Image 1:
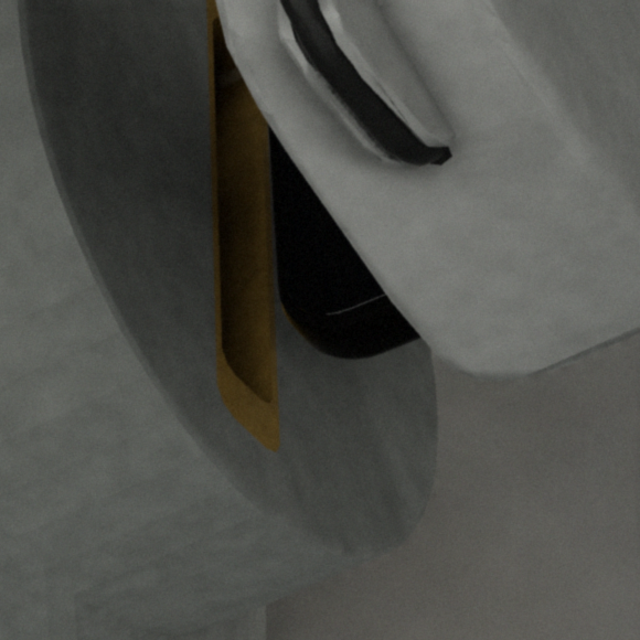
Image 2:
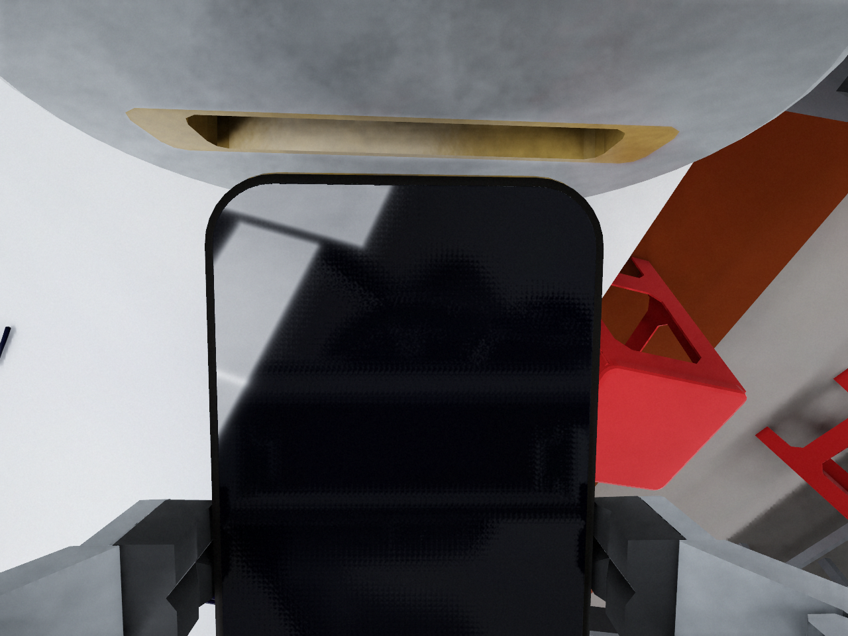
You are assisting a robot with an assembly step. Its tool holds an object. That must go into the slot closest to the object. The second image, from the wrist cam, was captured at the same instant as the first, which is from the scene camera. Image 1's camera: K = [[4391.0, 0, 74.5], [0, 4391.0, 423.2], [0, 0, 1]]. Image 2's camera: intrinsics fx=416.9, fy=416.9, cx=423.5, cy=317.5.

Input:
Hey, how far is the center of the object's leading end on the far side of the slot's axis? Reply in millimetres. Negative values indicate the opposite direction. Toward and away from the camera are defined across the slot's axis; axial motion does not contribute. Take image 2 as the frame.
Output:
1.5

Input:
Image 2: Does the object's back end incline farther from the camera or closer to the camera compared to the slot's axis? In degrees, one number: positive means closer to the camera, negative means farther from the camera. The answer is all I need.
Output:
-3.2

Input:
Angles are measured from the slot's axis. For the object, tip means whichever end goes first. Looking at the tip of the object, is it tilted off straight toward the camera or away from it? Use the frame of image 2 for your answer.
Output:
Toward

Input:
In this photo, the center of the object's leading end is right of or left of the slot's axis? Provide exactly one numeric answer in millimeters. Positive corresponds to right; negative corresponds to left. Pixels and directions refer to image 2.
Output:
-0.5

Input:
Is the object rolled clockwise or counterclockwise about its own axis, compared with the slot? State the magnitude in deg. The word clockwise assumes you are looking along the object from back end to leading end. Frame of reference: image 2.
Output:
counterclockwise, 1.2 degrees

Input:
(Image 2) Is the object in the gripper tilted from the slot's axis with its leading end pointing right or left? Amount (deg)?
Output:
left, 0.4 degrees

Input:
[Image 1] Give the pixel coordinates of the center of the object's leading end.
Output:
(281, 195)

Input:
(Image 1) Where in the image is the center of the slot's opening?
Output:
(241, 203)

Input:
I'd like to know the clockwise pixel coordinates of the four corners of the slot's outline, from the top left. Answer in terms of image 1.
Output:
(212, 8), (259, 57), (272, 410), (222, 362)

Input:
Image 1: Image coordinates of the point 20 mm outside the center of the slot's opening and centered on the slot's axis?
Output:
(349, 153)

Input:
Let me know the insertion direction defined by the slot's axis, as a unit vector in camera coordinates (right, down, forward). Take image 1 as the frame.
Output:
[-0.82, 0.37, 0.44]

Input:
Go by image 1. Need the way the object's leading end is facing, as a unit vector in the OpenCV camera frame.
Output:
[-0.85, 0.35, 0.40]

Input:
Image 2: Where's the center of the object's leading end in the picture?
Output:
(407, 178)

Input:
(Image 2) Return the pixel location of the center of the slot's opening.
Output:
(410, 139)

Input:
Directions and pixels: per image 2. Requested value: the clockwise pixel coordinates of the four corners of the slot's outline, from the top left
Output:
(176, 114), (633, 129), (596, 159), (215, 148)

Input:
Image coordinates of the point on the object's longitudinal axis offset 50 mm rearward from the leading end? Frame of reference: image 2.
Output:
(406, 442)

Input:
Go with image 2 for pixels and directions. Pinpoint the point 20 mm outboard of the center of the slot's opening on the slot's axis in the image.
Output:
(409, 250)

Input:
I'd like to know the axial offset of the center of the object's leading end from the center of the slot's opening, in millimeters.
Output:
6.4 mm

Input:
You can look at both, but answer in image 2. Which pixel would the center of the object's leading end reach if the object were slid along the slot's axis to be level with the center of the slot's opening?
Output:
(407, 142)

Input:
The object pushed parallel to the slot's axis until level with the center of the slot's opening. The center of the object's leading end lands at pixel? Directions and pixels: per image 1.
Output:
(247, 211)

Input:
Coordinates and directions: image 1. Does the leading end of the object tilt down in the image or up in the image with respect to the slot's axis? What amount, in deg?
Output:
up, 2.0 degrees

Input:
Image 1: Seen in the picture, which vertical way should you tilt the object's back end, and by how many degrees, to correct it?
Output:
Up, 2.0°
